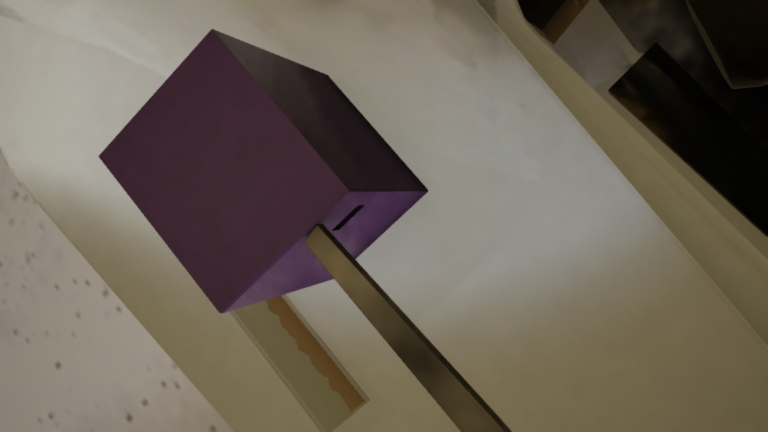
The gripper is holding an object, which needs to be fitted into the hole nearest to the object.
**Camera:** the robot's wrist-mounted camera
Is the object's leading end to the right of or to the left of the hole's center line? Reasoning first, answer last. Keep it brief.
Leading end at [313, 233], hole at [348, 217]
Gap along the axis ≈ 0.8 mm
Pushed straight in, it lands at [311, 230]
Its miss has a component of 36.4 px to the left
Scale that way ≈ 3.98 px/mm
Offset = 36.4 / 3.98 = 9.1 mm
Final answer: left
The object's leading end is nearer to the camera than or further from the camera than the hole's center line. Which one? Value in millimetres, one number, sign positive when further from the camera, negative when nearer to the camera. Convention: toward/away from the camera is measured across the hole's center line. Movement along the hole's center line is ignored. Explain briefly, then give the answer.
Leading end at [313, 233], hole at [348, 217]
Gap along the axis ≈ 0.8 mm
Pushed straight in, it lands at [311, 230]
Its miss has a component of 13.7 px nearer to the camera
Scale that way ≈ 0.87 px/mm
Offset = 13.7 / 0.87 = 15.7 mm
Final answer: -15.7
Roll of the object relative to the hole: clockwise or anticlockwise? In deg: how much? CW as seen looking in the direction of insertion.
7° anticlockwise
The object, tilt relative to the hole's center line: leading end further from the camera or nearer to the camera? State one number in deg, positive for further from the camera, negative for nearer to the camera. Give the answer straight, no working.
11
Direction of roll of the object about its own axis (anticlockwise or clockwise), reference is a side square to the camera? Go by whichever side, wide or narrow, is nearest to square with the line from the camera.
anticlockwise
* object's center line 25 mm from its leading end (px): [379, 309]
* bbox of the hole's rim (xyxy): [331, 205, 365, 231]
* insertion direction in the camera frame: [-0.64, -0.75, 0.18]
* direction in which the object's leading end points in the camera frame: [-0.64, -0.69, 0.35]
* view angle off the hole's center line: 78°
